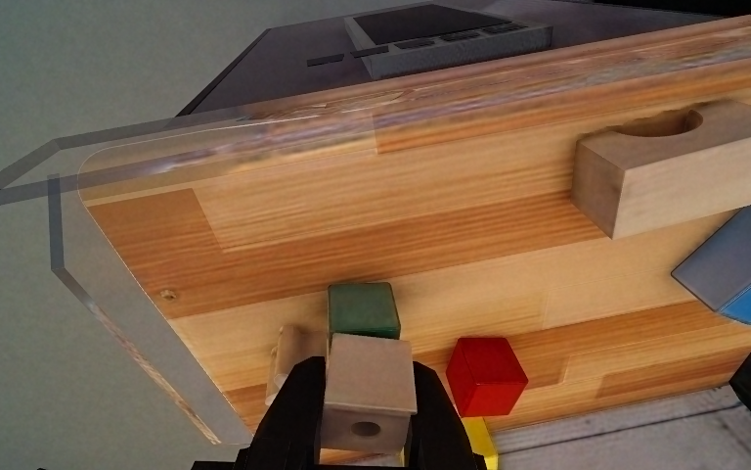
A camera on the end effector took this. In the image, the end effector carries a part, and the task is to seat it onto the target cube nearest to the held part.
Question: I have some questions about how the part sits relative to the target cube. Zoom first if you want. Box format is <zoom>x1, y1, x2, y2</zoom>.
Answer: <zoom>260, 260, 450, 450</zoom>
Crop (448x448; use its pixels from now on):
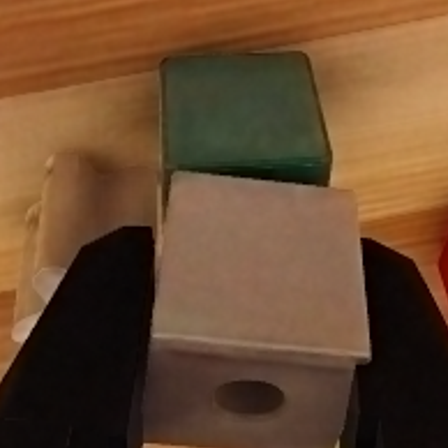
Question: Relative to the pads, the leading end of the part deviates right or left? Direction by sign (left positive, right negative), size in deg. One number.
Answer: 0
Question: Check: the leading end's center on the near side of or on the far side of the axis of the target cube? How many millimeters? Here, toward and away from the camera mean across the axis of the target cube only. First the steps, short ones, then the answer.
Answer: Leading end at x=252, y=233, target cube at x=246, y=221
Gap along the axis ≈ 5.1 mm
Pushed straight on, it lands at x=249, y=209
Its miss has a component of 11.9 px to the near side
Scale that way ≈ 3.62 px/mm
Offset = 11.9 / 3.62 = 3.3 mm
Answer: 3.3 mm to the near side
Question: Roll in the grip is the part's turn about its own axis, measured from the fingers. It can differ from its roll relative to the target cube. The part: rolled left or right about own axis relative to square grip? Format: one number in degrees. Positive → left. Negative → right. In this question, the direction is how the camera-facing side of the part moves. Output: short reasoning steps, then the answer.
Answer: Across its leading end, its midline runs from x=164, y=224 to x=339, y=243
Square in the fingers, that would run from x=164, y=230 to x=341, y=237
So it's rolled about 6° right
Answer: -6
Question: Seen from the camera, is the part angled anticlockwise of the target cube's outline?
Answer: No
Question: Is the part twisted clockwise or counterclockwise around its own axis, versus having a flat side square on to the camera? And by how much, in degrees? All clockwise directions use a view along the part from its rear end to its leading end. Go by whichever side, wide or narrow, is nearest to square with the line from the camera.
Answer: 7 degrees clockwise
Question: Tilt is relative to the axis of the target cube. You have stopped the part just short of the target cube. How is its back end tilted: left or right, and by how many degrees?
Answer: Left, 8°
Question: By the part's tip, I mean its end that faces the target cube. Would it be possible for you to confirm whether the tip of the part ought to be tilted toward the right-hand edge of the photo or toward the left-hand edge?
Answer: It ought to be tilted toward the left-hand edge.
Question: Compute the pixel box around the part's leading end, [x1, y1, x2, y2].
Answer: [157, 167, 357, 292]
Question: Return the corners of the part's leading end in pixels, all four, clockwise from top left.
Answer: x=172, y=167, x=357, y=188, x=323, y=292, x=157, y=275
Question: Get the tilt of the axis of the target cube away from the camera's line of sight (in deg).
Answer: 53
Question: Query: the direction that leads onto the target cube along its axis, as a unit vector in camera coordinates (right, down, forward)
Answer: [-0.12, -0.56, 0.82]
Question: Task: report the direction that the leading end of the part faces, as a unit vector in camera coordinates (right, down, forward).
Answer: [0.01, -0.57, 0.82]
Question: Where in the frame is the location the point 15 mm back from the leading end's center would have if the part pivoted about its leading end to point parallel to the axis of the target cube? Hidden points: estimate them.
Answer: x=263, y=314
